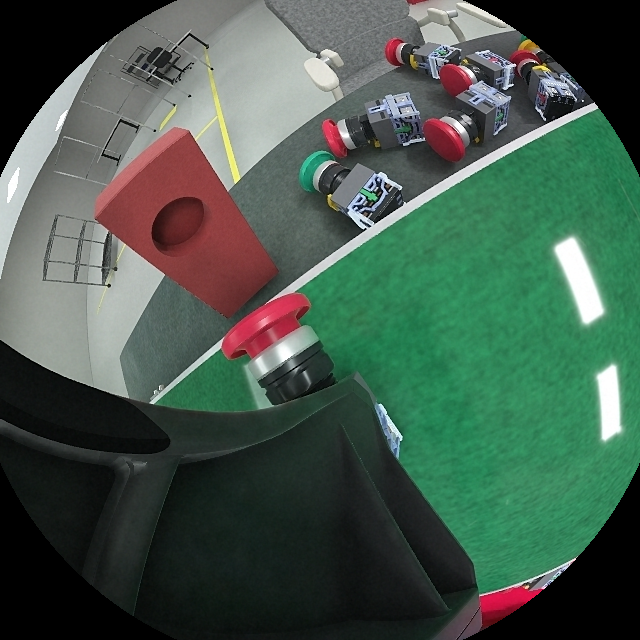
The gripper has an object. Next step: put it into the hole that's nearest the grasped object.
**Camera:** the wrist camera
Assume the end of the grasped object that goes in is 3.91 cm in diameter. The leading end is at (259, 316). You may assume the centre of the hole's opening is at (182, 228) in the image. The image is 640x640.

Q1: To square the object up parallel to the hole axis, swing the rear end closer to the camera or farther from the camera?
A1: Closer

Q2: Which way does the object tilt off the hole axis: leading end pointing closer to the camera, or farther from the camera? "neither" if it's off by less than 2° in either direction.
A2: Closer

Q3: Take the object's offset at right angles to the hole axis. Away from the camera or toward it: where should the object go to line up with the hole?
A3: Toward it

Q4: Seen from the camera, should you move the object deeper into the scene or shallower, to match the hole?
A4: Shallower

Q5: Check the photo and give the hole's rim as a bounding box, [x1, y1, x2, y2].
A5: [151, 196, 212, 256]

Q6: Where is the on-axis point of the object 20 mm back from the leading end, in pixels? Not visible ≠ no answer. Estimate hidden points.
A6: (287, 359)

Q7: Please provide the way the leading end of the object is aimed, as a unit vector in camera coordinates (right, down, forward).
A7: [-0.56, -0.82, 0.07]

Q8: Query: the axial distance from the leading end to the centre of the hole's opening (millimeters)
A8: 84

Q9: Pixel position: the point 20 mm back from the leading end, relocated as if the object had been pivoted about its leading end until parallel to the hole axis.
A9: (290, 352)

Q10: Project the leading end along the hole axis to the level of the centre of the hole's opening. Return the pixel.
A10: (188, 226)
